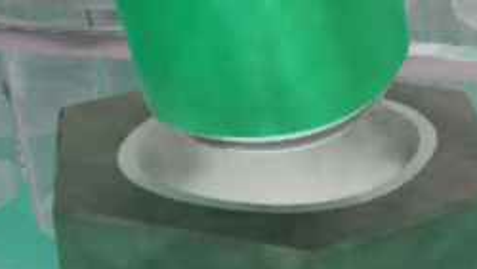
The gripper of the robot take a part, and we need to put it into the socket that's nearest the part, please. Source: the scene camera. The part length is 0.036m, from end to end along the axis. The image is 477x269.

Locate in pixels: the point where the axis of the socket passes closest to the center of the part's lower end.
(280, 113)
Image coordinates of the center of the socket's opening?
(282, 142)
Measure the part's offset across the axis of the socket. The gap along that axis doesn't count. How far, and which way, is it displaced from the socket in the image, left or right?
0.7 mm right
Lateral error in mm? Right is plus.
0.7 mm
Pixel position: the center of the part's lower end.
(286, 98)
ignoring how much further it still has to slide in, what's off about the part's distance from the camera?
it's too far
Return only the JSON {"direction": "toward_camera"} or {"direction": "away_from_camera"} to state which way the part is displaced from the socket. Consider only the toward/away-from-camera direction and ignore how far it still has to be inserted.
{"direction": "away_from_camera"}
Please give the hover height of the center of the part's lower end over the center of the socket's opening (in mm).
3.4 mm
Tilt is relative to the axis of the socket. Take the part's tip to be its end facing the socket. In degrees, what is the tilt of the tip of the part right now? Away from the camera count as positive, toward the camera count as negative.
+8°
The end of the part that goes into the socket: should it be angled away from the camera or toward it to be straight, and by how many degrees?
Toward the camera, 8°
